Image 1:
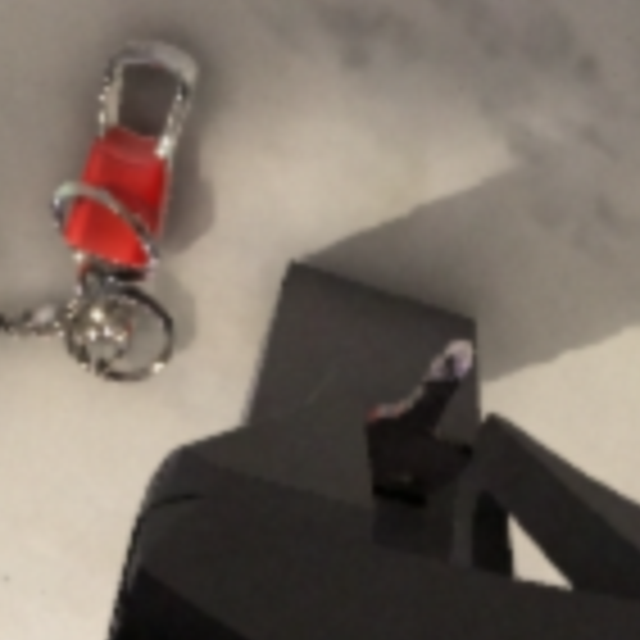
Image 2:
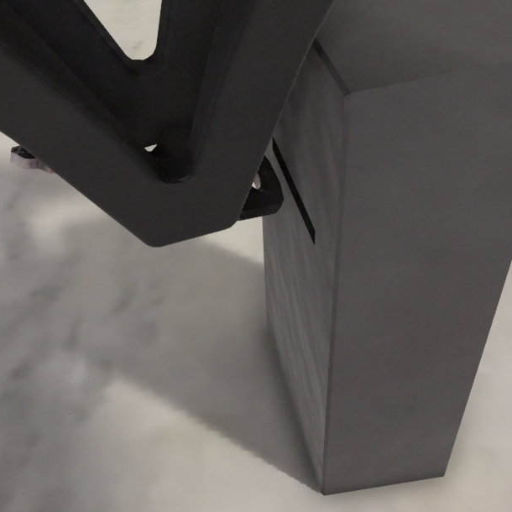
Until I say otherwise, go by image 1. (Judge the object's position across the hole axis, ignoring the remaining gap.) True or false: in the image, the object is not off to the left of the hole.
True
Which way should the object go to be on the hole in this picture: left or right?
left
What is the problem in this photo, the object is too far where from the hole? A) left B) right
B
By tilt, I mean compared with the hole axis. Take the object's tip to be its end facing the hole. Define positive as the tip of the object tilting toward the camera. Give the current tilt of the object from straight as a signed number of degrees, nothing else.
-20.5
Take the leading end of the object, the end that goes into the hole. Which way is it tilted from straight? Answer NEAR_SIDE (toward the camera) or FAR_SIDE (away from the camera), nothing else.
FAR_SIDE
